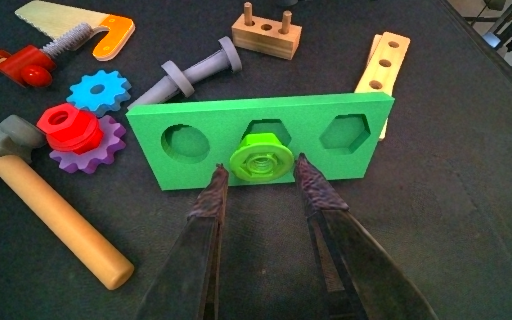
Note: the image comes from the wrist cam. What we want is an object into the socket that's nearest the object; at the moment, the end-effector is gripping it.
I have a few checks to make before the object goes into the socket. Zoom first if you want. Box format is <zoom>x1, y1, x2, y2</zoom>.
<zoom>190, 90, 310, 210</zoom>
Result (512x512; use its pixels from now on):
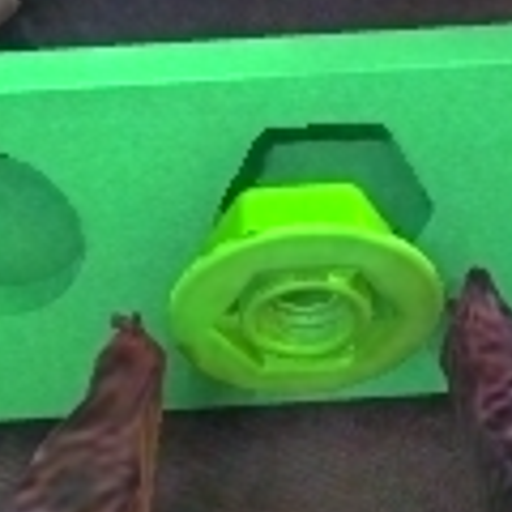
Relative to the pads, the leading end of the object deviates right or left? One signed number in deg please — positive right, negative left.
0
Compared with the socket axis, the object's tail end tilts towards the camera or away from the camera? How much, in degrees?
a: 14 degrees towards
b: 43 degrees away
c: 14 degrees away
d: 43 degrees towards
c
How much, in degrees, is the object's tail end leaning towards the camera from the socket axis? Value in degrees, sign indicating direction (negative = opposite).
-14
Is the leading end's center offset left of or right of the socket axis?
left
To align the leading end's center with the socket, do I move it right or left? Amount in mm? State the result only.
4 mm right
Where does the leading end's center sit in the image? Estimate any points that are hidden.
(298, 249)
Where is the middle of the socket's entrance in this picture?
(323, 217)
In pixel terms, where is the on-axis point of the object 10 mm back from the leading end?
(304, 308)
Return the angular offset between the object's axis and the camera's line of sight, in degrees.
49
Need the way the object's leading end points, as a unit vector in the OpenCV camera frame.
[-0.07, -0.78, 0.62]
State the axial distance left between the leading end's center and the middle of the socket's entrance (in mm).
8
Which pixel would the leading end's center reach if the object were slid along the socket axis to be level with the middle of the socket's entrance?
(295, 219)
